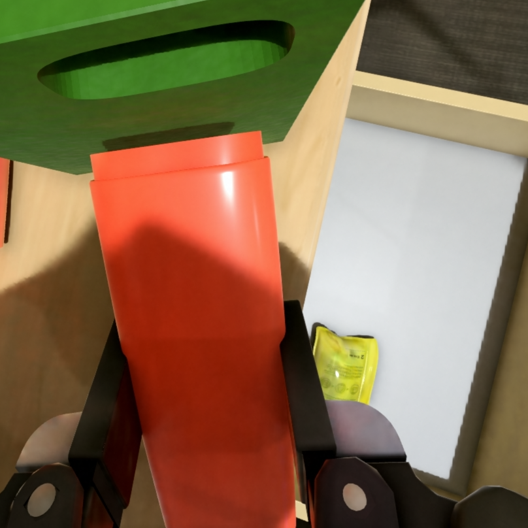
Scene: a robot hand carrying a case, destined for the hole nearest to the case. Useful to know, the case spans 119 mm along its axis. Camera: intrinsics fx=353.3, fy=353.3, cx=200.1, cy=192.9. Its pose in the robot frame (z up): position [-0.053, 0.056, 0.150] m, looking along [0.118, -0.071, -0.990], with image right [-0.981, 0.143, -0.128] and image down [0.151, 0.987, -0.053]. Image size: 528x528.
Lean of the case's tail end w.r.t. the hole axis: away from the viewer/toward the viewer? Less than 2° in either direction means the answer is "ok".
Away
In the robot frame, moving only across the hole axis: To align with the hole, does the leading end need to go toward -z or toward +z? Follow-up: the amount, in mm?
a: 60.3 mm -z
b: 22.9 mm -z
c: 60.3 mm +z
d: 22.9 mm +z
d
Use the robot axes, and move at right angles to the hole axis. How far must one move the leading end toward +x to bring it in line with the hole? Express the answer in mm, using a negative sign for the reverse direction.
-4.3
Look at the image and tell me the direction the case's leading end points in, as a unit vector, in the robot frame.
[-0.03, -0.98, 0.21]
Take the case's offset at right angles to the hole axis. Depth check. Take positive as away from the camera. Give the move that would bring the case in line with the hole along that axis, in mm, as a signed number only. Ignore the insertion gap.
-23.3
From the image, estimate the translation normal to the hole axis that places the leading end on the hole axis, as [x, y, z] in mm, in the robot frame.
[-4.3, 0.0, 22.9]
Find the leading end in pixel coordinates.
(175, 142)
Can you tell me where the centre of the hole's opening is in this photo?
(166, 66)
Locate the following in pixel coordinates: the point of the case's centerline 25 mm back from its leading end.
(190, 243)
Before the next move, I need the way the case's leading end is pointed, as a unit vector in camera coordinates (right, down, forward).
[-0.14, -0.98, -0.14]
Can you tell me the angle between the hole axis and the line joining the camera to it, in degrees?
65.6
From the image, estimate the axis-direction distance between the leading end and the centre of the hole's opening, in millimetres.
8.3
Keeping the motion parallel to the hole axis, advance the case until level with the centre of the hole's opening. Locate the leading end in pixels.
(170, 108)
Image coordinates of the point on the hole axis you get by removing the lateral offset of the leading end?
(173, 112)
